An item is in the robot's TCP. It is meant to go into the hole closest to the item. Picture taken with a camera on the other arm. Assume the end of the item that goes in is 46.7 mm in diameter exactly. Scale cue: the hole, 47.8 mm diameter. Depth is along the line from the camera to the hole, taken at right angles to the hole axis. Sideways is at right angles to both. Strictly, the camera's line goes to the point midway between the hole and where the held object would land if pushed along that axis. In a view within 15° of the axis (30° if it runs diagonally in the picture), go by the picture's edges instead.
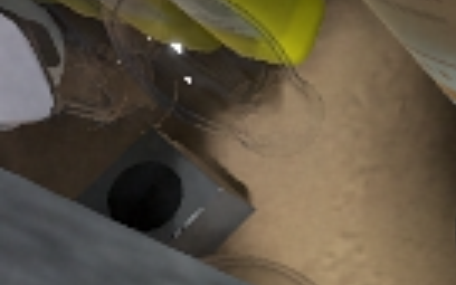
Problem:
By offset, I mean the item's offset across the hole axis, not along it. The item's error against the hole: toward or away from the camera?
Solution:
Toward
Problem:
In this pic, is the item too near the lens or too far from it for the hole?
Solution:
Too near
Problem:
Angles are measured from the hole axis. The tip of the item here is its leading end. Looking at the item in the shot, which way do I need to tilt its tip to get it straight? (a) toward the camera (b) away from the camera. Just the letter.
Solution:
a
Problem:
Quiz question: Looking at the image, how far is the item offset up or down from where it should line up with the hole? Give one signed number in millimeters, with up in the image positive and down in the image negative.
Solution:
+34 mm
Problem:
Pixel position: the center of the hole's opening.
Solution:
[145, 196]
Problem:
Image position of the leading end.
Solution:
[84, 95]
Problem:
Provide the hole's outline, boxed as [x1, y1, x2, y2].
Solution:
[107, 161, 183, 232]
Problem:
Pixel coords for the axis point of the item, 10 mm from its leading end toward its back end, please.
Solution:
[61, 80]
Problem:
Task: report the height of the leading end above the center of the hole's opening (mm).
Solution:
52 mm
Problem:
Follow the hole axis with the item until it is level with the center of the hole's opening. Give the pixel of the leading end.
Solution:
[191, 160]
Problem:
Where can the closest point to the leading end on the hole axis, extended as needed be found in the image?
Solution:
[30, 136]
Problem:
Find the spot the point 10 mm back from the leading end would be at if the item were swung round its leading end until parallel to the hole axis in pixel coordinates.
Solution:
[59, 81]
